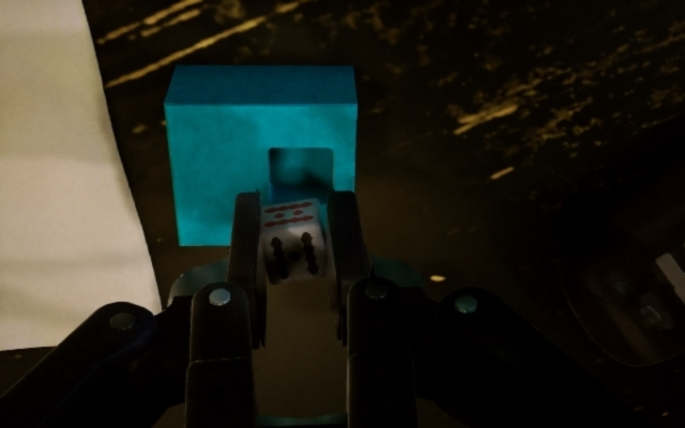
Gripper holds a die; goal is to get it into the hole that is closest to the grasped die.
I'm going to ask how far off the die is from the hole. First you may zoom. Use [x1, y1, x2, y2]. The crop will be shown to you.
[210, 130, 380, 300]
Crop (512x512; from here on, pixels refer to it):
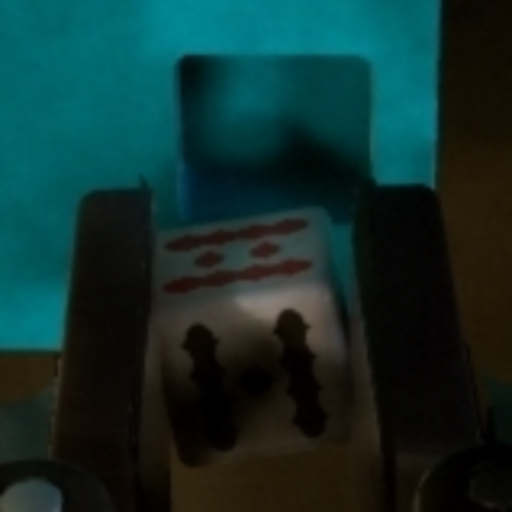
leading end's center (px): (253, 291)
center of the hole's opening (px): (274, 142)
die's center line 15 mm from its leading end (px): (254, 378)
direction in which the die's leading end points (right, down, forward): [-0.06, -0.47, 0.88]
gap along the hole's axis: 10.0 mm
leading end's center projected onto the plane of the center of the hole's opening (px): (255, 229)
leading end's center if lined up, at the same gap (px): (274, 202)
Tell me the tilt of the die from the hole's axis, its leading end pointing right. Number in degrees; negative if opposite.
-1
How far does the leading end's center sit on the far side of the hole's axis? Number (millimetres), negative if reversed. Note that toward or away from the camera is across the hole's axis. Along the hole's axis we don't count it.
9.5
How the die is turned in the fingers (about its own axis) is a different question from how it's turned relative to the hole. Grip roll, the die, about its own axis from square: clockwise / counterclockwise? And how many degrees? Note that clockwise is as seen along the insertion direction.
counterclockwise, 9°
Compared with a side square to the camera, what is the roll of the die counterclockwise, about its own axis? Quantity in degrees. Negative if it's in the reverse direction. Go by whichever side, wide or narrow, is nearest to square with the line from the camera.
10
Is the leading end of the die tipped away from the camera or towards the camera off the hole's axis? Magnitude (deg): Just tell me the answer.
away, 6°
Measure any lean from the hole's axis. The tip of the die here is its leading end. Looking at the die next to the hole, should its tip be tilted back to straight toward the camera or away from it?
Its tip should be tilted back toward the camera.
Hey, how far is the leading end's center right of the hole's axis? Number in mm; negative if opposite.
-1.6
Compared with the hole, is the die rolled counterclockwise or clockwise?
counterclockwise
